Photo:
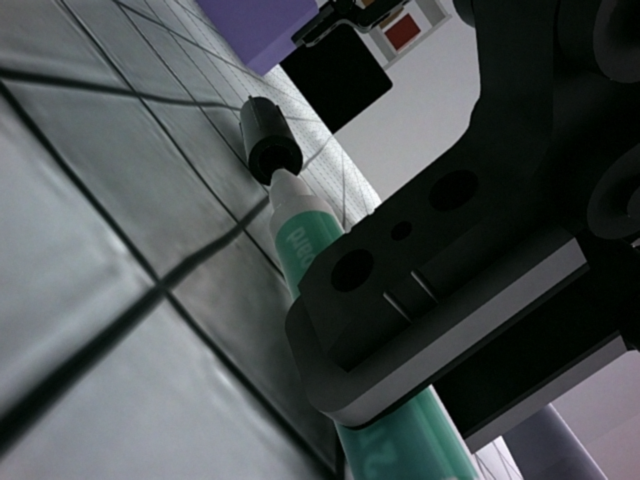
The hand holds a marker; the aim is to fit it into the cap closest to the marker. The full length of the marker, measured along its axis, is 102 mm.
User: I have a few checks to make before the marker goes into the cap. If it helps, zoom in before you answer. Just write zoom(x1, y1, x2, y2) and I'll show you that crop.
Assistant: zoom(220, 100, 350, 230)
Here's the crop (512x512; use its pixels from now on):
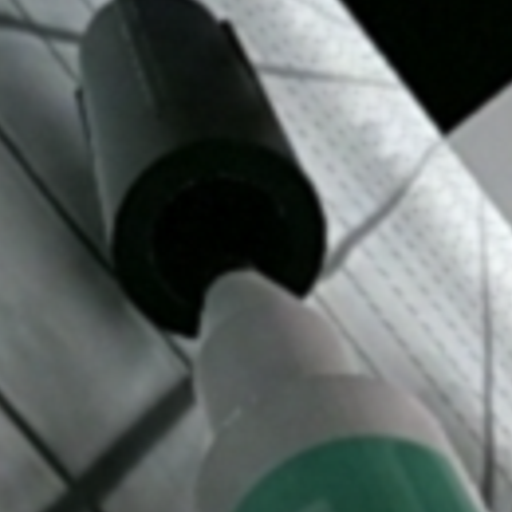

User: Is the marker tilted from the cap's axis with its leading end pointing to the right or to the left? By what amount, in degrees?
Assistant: left, 2°

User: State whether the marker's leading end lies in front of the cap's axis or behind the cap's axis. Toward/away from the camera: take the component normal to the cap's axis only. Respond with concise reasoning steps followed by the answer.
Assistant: Leading end at (230, 281), cap at (221, 245)
Gap along the axis ≈ 7.6 mm
Pushed straight in, it lands at (214, 238)
Its miss has a component of 8.7 px toward the viewer
Scale that way ≈ 12.75 px/mm
Offset = 8.7 / 12.75 = 0.7 mm
Final answer: in front

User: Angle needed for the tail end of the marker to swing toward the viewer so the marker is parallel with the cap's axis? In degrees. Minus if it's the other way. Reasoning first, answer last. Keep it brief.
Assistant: If it were straight, the marker would be seen about 26° from end-on
It's seen about 28° from end-on
Its tail end leans 28 - 26 = 2° away from the viewer, so its leading end points toward the viewer
Final answer: 2

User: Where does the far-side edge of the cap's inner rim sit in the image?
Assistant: (243, 305)

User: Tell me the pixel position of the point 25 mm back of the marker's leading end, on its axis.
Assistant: (313, 467)

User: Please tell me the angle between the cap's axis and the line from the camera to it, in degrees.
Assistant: 25°

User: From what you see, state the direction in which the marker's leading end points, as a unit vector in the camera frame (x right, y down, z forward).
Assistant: [-0.26, -0.55, 0.79]

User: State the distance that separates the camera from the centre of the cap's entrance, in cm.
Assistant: 14.5 cm
